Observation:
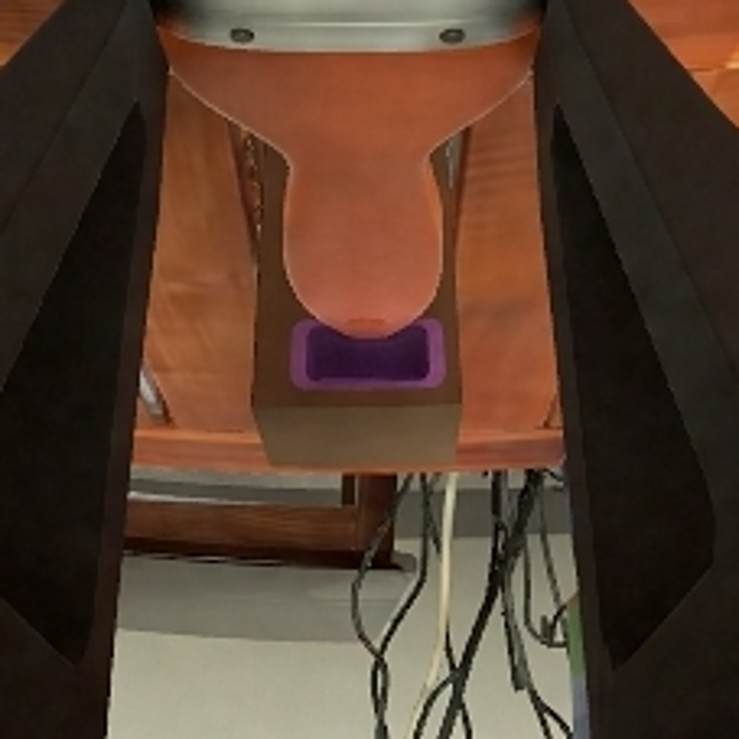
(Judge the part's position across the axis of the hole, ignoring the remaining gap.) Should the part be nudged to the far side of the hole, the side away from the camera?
No
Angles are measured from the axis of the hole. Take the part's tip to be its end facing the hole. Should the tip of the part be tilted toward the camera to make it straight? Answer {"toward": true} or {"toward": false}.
{"toward": true}
